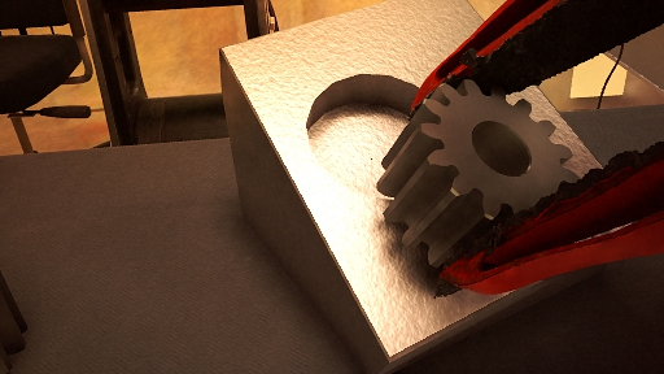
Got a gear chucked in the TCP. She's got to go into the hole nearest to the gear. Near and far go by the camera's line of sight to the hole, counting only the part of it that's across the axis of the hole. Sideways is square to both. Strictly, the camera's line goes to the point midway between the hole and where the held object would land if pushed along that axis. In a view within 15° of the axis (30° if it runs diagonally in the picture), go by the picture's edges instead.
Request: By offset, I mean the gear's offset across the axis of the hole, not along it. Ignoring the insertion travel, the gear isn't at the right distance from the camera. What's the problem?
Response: It's too close to the camera.

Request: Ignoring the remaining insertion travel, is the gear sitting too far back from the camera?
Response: No.

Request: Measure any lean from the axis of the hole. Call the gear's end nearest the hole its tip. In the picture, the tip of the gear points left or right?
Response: left

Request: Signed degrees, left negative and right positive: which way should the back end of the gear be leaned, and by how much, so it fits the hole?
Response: -8°

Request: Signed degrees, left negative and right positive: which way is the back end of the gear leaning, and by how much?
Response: +8°

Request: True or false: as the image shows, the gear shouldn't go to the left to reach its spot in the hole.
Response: False

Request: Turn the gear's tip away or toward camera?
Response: away

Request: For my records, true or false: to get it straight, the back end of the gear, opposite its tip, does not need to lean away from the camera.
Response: True

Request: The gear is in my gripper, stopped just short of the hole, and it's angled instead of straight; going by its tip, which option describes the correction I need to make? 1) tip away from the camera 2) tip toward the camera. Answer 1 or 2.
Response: 1
